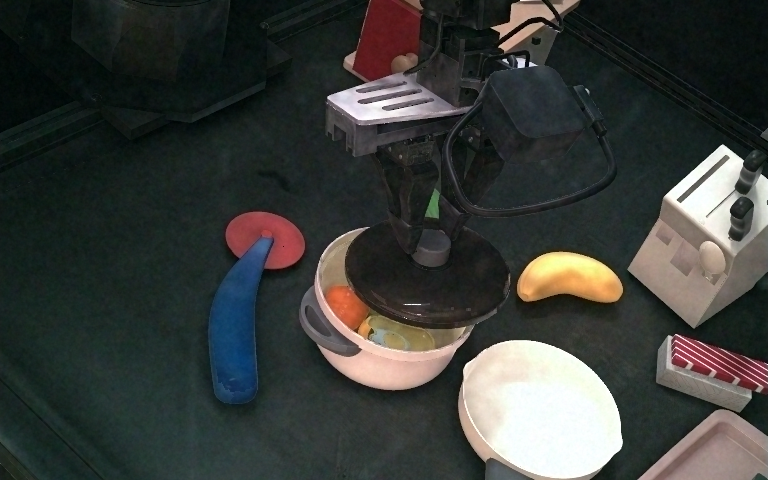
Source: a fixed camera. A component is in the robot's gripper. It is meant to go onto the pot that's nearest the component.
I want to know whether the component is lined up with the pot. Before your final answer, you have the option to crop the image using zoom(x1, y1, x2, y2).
zoom(200, 100, 570, 470)
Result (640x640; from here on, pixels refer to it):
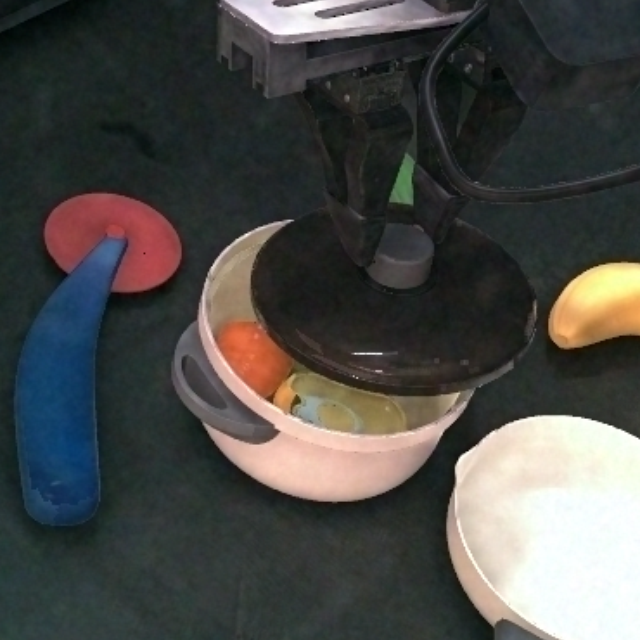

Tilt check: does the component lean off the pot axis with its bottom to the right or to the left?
Right

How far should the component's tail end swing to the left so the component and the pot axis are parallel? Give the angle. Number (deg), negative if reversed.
-9

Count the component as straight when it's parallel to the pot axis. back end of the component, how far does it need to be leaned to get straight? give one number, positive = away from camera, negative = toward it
-5°

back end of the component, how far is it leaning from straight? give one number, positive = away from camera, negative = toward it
+5°

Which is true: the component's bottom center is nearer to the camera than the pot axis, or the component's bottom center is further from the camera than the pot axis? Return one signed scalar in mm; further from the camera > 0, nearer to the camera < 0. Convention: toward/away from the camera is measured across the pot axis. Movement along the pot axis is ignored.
6

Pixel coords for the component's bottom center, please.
[392, 301]

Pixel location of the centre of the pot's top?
[345, 321]

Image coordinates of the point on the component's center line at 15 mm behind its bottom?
[398, 272]

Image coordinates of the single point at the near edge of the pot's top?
[303, 423]

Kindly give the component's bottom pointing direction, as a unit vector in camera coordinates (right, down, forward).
[-0.11, 0.79, 0.60]

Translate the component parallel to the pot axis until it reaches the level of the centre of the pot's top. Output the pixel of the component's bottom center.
[382, 325]
